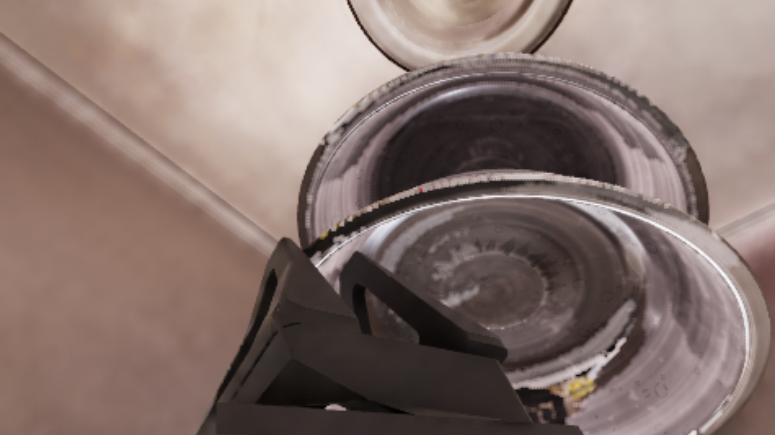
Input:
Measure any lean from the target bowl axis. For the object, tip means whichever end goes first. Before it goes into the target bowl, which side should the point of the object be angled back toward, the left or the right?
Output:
It should be angled back toward the right.
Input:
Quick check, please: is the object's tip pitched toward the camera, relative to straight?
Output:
No
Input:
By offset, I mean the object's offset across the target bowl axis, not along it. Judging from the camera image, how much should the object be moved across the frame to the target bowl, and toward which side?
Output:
2 mm toward the left
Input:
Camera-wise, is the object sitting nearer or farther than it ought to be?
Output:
farther
